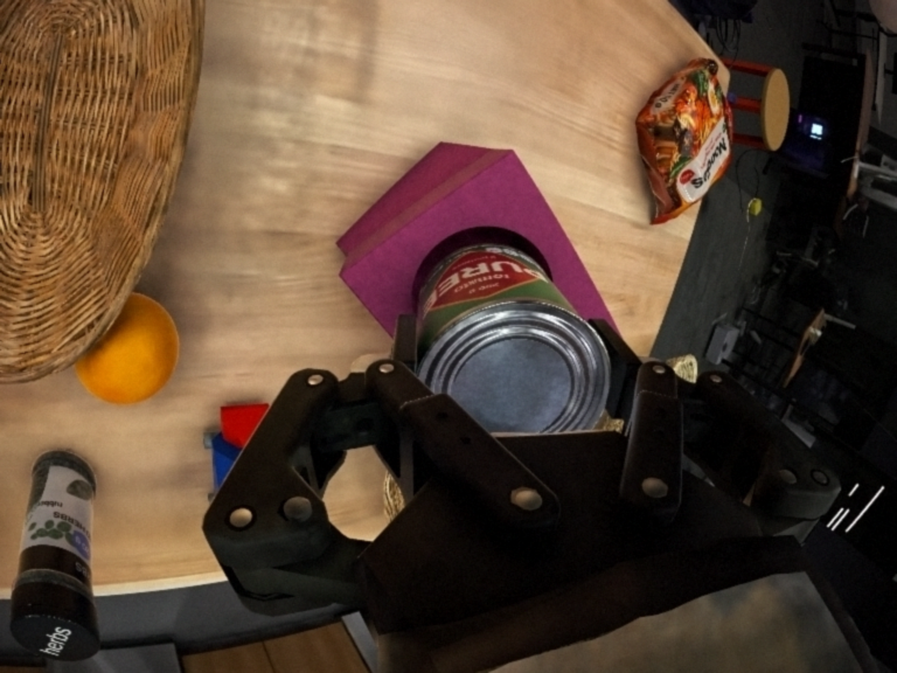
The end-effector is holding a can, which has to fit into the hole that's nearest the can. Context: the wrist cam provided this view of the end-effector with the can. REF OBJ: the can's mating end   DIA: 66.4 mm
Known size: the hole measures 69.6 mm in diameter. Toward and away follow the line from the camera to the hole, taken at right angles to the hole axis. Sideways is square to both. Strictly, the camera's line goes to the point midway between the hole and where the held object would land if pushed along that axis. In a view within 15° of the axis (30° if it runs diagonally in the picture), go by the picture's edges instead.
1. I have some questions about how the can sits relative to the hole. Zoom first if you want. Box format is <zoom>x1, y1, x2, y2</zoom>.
<zoom>360, 150, 610, 400</zoom>
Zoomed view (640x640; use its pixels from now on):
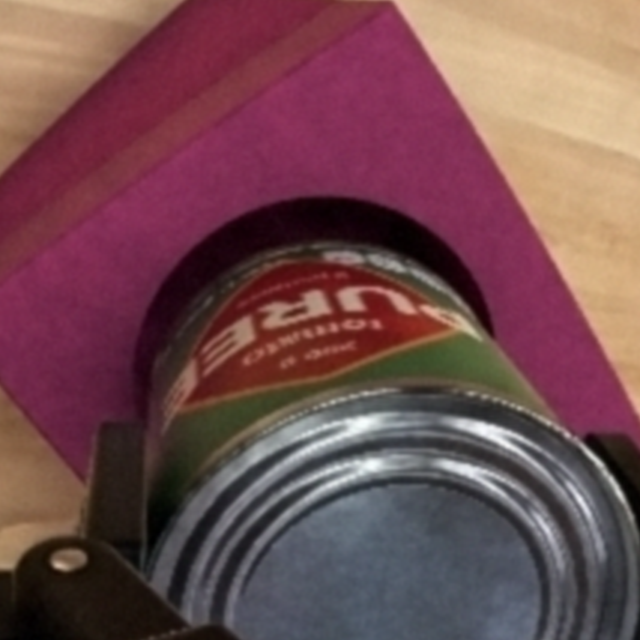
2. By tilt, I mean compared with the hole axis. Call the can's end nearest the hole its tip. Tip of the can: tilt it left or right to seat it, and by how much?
Left by 3.3°
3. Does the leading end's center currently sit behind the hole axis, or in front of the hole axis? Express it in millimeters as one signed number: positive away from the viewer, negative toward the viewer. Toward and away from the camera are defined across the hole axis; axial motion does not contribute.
5.2
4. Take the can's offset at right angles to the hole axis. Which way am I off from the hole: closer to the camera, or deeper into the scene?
Deeper into the scene.
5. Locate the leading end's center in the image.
x=324, y=412
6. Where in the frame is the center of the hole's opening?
x=319, y=380
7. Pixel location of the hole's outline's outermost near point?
x=232, y=219
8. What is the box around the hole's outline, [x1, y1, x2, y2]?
[133, 197, 496, 545]
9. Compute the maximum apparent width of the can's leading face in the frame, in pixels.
353 px
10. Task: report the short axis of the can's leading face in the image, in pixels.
325 px
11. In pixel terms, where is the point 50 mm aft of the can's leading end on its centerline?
x=367, y=539
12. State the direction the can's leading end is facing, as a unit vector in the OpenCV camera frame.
[-0.05, -0.42, 0.91]
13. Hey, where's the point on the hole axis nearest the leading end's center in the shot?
x=321, y=385
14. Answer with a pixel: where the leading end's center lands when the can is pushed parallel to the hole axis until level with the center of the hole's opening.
x=322, y=407
